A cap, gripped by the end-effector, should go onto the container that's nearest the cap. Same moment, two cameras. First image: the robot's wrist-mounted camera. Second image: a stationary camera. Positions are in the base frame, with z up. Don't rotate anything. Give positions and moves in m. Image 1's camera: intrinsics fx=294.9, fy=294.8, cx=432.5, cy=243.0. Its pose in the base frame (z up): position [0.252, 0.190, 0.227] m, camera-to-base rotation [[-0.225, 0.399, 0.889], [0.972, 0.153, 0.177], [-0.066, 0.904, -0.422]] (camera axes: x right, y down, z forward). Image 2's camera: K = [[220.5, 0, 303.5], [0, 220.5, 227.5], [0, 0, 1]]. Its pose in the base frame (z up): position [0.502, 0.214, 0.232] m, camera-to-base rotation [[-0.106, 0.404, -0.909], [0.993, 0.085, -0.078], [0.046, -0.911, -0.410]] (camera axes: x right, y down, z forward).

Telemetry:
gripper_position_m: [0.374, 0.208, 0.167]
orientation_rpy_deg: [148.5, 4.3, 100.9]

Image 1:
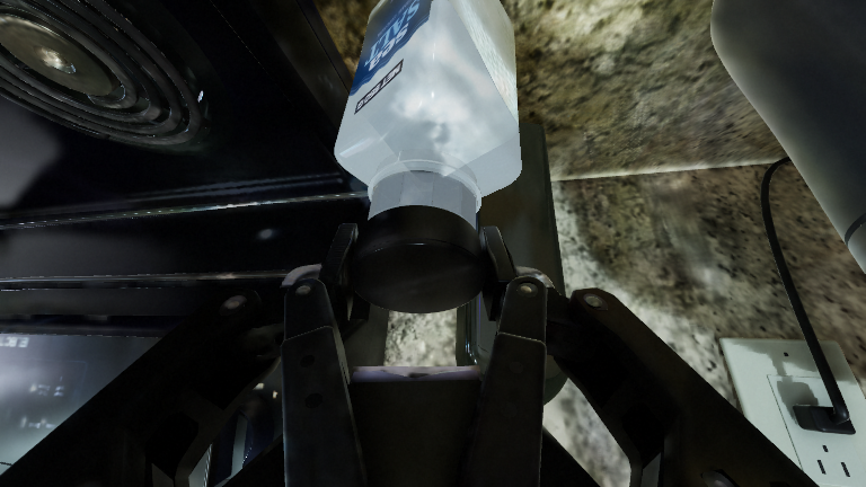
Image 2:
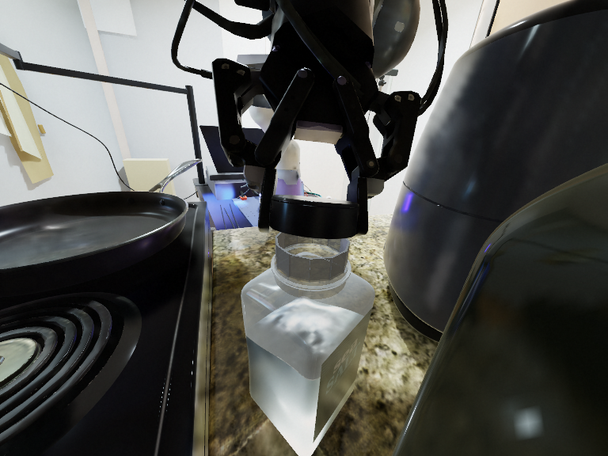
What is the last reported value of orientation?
[148.5, 4.3, 100.9]
